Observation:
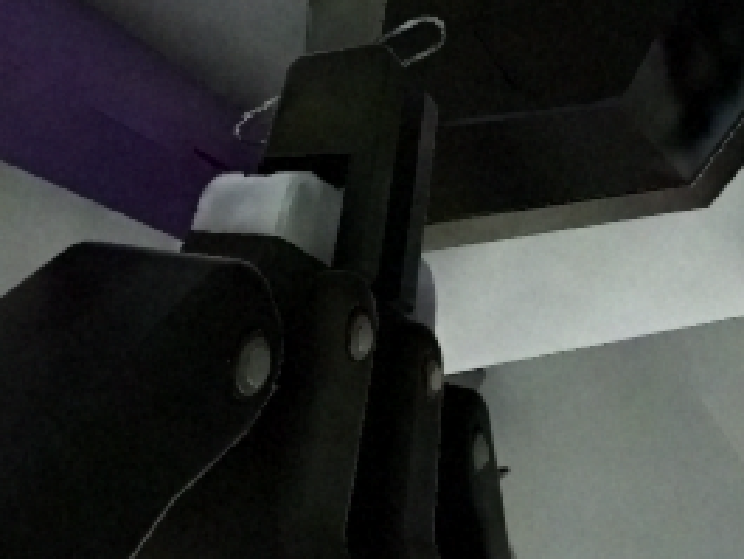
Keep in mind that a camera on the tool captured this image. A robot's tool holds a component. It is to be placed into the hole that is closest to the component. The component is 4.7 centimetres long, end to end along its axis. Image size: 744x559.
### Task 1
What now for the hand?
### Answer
Tilt the component's tail end 6° toward the top of the picture, pivoting on its leading end. Move the component 2.3 mm nearer to the camera. Then push it straight in.
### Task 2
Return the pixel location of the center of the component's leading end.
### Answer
(239, 140)
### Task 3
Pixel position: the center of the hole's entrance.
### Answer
(212, 161)
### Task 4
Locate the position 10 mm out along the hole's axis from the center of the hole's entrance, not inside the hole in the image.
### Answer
(248, 135)
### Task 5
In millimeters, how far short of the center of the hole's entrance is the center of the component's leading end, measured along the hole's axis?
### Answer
6.4 mm
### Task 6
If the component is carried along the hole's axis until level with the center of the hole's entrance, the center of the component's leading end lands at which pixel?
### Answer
(216, 156)
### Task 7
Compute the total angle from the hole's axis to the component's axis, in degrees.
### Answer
6
